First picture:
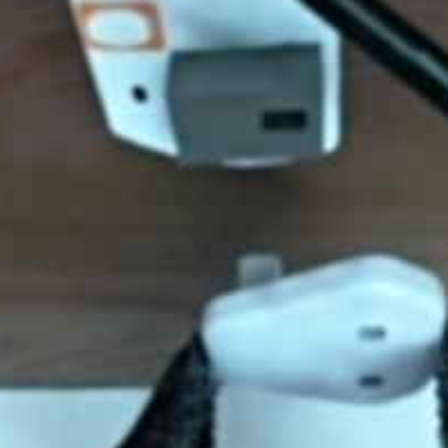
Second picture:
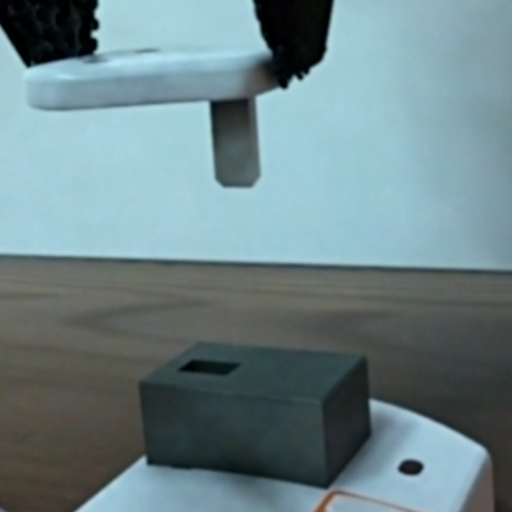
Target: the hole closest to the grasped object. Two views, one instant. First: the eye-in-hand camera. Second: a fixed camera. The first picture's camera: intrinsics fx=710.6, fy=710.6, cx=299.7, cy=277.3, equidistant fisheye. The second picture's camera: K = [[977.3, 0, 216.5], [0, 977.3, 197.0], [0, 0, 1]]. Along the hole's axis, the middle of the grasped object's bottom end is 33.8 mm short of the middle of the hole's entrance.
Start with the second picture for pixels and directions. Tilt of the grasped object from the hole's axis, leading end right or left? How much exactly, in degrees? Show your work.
Leading end at (238, 186)
20 mm back along its center line: (231, 81)
If it were straight, that would be at (230, 80)
The difference has a component of 0.8 px right
At about 5.41 px/mm, that's 0.8 / 5.41 = 0.1 mm
Its back end leans asin(0.1 / 20) = 0° that way
Final answer: 0°
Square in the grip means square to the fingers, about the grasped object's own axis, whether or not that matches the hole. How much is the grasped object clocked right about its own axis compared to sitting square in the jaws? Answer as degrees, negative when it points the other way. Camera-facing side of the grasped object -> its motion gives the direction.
2
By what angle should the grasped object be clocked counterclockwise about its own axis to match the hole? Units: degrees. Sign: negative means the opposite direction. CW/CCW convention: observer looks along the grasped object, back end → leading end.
-3
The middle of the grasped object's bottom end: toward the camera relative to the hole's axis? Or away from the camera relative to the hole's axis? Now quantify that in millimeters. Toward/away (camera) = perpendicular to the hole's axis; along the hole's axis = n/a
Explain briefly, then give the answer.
The second picture: leading end at (238, 186), hole at (209, 367)
The first picture: leading end at (260, 257), hole at (283, 120)
Let g be the gap along the axis, d the offset away from the second picture's camera, and s the offset to the right in the second picture
s ≈ 8.4 mm
In the second picture it looks 33.0 mm out along the axis: 0.95 g + 0.33 d - 0.01 s = 33.0
In the first picture it looks -5.6 mm across the axis (right is positive): 0.48 d - 0.87 s = -5.6
Solving: g = 33.6 mm, d = 3.6 mm
Final answer: away, 3.6 mm
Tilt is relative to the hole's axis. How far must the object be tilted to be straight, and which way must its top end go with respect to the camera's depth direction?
3 degrees, top end away from the camera
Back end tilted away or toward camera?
toward
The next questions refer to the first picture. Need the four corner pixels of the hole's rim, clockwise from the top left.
(259, 111), (306, 109), (307, 130), (261, 131)
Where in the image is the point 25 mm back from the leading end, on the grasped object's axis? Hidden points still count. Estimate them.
(256, 361)
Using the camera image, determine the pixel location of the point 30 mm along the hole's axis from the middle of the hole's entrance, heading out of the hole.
(286, 222)
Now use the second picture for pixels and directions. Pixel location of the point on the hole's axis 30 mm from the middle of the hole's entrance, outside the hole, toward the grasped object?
(195, 213)
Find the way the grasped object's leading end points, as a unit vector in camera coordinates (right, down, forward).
[0.07, 0.97, 0.22]
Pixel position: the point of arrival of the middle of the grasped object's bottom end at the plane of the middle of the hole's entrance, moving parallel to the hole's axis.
(251, 357)
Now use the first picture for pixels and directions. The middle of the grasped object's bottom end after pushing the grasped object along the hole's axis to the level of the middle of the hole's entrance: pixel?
(260, 142)
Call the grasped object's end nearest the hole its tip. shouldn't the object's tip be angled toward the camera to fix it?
yes
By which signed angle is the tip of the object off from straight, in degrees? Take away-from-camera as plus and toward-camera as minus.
+3°
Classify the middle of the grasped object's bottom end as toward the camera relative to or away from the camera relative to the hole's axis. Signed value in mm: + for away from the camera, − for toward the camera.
7.2
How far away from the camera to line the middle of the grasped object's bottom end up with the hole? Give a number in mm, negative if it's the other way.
-7.2
